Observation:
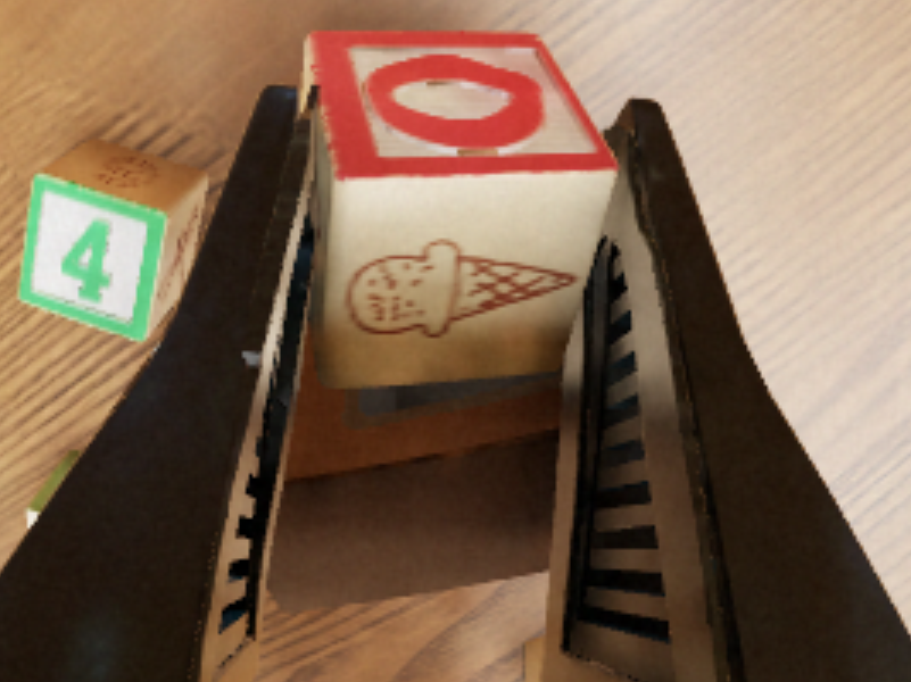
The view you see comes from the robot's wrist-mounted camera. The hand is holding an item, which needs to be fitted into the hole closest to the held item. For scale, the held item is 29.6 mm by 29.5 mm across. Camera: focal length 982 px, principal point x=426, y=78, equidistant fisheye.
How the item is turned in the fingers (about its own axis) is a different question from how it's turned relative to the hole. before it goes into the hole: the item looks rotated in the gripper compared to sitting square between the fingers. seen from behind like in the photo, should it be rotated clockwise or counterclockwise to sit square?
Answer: clockwise

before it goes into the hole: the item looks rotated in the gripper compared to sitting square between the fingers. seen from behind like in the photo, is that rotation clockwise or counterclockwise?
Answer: counterclockwise

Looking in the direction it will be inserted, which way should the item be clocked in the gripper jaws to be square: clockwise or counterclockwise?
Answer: Clockwise

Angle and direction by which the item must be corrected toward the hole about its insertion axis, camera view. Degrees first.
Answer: 10° clockwise

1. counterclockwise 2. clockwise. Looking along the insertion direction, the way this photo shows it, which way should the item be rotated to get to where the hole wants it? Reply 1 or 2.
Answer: 2

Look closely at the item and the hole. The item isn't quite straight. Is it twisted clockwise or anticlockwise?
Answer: anticlockwise

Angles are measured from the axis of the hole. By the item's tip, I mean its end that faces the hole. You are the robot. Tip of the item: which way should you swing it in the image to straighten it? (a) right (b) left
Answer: a

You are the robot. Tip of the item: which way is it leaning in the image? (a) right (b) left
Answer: b

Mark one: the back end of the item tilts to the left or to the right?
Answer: right

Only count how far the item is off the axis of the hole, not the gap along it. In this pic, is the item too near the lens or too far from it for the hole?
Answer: Too near

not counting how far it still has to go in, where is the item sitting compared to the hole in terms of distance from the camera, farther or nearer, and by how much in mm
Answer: nearer, 13.7 mm

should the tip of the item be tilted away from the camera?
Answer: no

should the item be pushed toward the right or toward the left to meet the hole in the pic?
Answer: toward the right
